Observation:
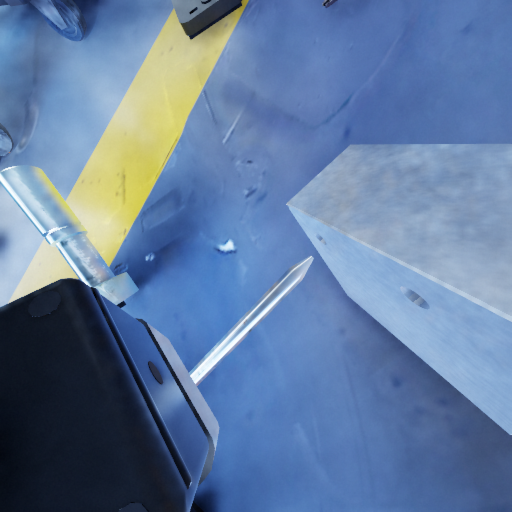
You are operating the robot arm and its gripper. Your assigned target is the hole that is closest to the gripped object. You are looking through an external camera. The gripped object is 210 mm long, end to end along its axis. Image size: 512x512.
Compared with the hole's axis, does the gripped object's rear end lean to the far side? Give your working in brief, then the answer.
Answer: Leading end at (312, 256)
50 mm back along its center line: (217, 352)
If it were straight, that would be at (204, 351)
The difference has a component of 8.0 px to the far side
At about 1.5 px/mm, that's 8.0 / 1.5 = 5.3 mm
Its rear end leans asin(5.3 / 50) = 6° that way, so its leading end points to the near side
So: yes
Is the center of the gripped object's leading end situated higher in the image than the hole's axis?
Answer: no
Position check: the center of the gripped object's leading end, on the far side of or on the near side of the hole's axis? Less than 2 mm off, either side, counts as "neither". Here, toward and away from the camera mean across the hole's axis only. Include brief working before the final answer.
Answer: Leading end at (312, 256), hole at (319, 238)
Gap along the axis ≈ 7.7 mm
Pushed straight in, it lands at (330, 241)
Its miss has a component of 5.1 px to the near side
Scale that way ≈ 0.69 px/mm
Offset = 5.1 / 0.69 = 7.4 mm
So: near side
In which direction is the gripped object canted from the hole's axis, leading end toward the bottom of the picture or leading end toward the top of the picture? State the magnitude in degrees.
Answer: 4 degrees up
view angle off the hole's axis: 77 degrees
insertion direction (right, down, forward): [0.74, -0.67, -0.06]
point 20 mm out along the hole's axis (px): (279, 273)
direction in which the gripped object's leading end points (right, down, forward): [0.67, -0.72, -0.16]
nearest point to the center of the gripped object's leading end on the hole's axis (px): (304, 252)
